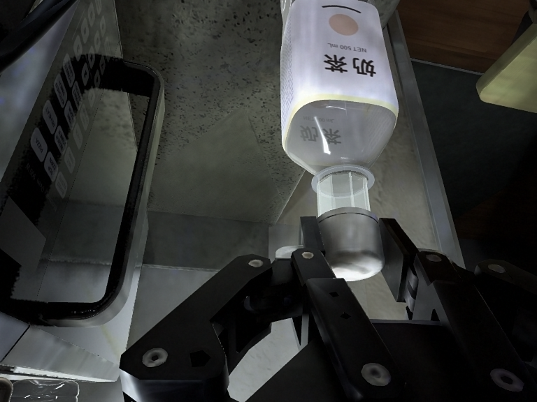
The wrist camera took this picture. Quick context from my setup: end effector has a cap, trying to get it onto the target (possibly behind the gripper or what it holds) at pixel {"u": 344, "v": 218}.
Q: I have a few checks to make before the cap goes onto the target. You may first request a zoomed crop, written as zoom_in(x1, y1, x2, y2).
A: zoom_in(290, 180, 400, 290)
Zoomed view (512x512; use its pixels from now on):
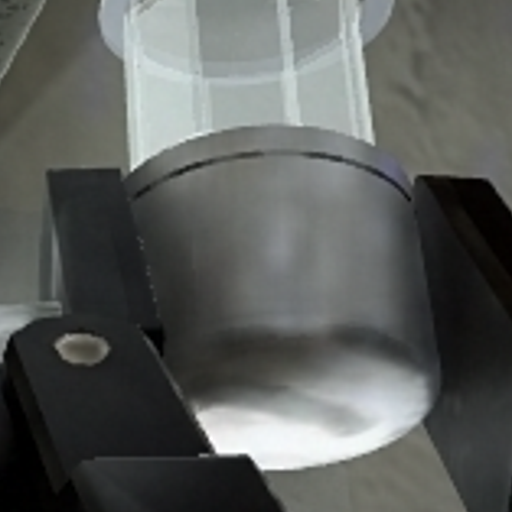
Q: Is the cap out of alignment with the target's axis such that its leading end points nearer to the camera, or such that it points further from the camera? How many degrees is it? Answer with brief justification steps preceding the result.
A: Leading end at [257, 208]
20 mm back along its center line: [275, 387]
If it were straight, that would be at [275, 396]
The difference has a component of 8.1 px nearer to the camera
At about 3.22 px/mm, that's 8.1 / 3.22 = 2.5 mm
Its rear end leans asin(2.5 / 20) = 7° that way, so its leading end points further from the camera
=> 7° further
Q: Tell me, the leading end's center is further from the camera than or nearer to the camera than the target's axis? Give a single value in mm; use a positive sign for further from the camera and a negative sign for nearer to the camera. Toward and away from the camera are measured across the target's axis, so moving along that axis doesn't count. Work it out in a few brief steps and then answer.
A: Leading end at [257, 208], target at [254, 180]
Gap along the axis ≈ 4.4 mm
Pushed straight on, it lands at [253, 170]
Its miss has a component of 10.2 px nearer to the camera
Scale that way ≈ 4.05 px/mm
Offset = 10.2 / 4.05 = 2.5 mm
=> -2.5
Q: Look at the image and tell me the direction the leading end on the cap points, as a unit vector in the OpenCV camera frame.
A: [0.04, -0.82, 0.58]
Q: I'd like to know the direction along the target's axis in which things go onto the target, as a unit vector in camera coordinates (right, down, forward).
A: [0.01, -0.88, 0.47]
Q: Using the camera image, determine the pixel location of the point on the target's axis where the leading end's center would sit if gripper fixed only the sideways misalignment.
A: [258, 218]
